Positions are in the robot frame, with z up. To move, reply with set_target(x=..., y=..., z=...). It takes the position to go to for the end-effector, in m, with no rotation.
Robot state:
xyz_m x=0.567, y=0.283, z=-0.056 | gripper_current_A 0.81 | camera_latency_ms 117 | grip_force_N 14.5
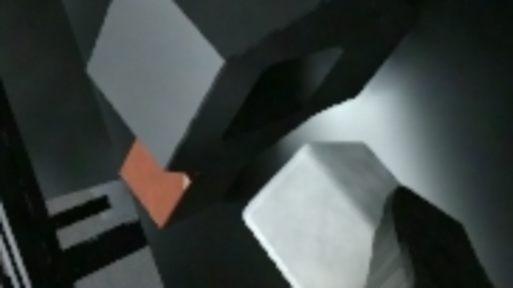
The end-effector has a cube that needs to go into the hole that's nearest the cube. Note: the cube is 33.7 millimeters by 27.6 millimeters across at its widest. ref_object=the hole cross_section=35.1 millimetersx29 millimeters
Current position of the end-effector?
x=0.567, y=0.283, z=-0.056

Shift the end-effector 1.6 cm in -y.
set_target(x=0.567, y=0.267, z=-0.056)

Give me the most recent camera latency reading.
117 ms
